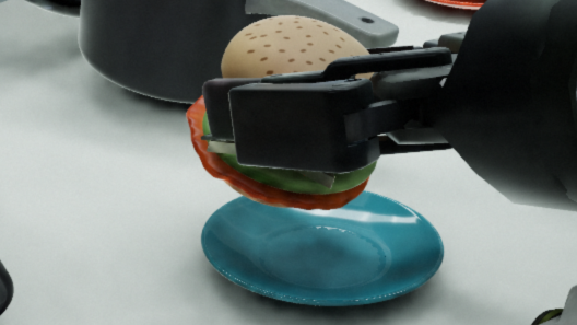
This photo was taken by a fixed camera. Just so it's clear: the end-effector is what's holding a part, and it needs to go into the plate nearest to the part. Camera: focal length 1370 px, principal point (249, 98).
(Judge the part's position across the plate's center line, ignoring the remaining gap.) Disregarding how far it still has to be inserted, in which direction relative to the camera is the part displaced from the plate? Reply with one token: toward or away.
away

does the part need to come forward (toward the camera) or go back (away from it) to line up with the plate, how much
forward, 17.2 mm

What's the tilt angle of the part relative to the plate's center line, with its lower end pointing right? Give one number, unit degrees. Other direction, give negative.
-15.5

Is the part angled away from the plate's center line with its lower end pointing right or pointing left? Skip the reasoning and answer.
Left

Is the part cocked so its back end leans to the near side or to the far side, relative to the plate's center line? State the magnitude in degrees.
Near side, 11.6°
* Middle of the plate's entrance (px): (322, 238)
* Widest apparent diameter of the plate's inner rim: 230 px
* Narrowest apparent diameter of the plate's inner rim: 111 px
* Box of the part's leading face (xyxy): [209, 131, 324, 210]
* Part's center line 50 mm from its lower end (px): (303, 74)
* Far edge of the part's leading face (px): (273, 135)
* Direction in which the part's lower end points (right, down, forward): [-0.28, 0.78, 0.56]
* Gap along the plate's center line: 21.7 mm
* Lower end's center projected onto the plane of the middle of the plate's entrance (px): (265, 215)
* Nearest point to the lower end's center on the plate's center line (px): (325, 190)
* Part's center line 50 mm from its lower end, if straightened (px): (271, 57)
